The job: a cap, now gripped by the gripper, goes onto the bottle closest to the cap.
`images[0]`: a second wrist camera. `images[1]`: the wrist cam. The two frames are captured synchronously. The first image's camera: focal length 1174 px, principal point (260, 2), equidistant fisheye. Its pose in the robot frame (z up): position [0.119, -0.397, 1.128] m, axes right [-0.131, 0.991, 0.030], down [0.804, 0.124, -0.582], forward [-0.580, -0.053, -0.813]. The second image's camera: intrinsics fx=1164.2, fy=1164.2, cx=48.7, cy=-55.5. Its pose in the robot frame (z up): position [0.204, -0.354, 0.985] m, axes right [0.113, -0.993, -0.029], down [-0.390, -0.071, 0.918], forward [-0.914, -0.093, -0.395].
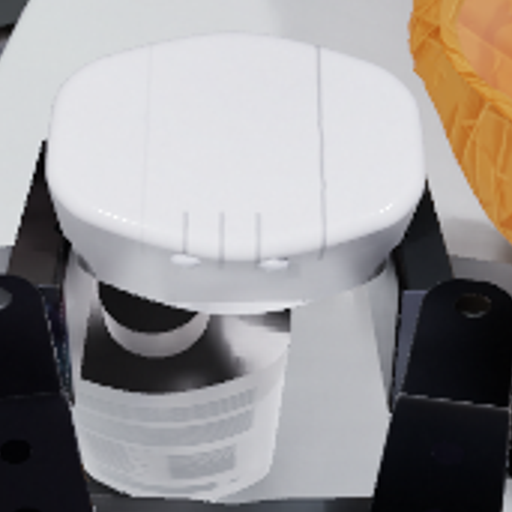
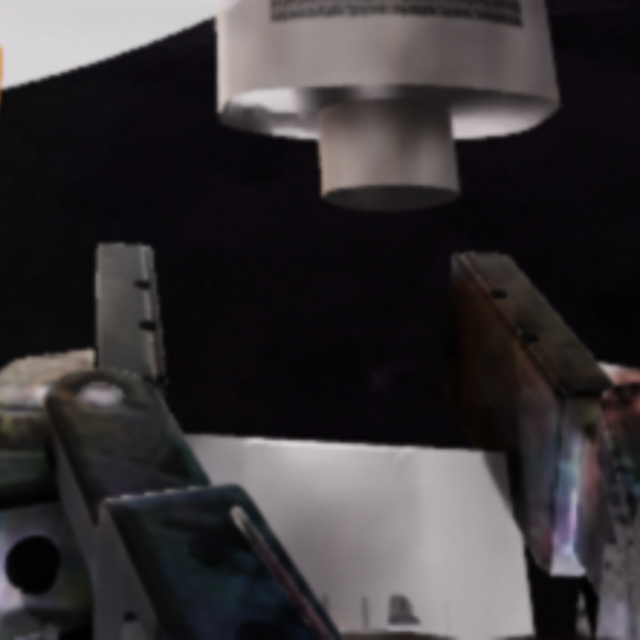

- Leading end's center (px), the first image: (232, 207)
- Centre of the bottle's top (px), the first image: (152, 281)
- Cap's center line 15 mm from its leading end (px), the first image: (236, 158)
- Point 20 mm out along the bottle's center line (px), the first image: (145, 229)
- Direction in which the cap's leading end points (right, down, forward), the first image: [-0.05, 0.56, 0.83]
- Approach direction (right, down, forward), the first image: [-0.03, 0.58, 0.81]
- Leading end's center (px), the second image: (315, 444)
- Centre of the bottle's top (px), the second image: (390, 198)
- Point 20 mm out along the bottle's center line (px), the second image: (404, 352)
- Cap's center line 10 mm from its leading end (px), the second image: (319, 533)
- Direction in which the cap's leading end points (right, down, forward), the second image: [0.05, -0.91, 0.42]
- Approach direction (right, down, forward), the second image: [0.03, -0.92, 0.40]
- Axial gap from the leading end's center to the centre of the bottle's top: 31.3 mm
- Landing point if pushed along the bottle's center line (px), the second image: (301, 193)
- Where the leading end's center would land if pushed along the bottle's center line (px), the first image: (230, 291)

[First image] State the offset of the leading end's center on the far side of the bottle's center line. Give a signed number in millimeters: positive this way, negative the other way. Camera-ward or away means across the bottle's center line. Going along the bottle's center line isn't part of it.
-2.5

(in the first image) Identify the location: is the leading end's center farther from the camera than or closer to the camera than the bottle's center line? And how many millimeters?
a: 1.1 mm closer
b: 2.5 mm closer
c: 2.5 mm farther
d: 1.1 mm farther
b

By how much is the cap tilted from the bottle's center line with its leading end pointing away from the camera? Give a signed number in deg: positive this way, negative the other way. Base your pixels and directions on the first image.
+2

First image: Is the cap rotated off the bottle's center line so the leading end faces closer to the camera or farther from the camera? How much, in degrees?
2° farther
